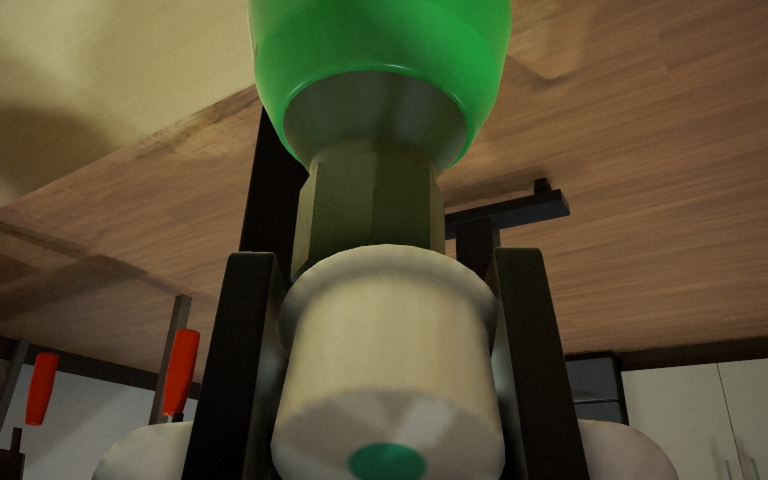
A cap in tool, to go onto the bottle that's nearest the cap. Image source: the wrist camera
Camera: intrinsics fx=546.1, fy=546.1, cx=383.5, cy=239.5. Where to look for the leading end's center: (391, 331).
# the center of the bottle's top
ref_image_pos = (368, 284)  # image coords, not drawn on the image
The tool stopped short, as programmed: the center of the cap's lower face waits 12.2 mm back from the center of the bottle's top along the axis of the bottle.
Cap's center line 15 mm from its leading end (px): (388, 410)
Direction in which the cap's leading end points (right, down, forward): [0.04, -0.59, 0.80]
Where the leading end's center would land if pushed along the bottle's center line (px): (393, 262)
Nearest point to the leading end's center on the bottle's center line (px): (364, 347)
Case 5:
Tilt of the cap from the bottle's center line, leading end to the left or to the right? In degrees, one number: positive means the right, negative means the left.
1
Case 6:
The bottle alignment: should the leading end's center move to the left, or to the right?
Left
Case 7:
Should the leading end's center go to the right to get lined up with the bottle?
No
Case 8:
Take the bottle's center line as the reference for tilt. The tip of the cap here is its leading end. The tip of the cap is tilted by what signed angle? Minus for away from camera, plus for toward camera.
-27°
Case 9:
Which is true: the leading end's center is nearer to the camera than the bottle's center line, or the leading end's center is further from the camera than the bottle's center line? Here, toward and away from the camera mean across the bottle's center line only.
Nearer
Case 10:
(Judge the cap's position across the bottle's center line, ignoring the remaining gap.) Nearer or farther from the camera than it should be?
nearer
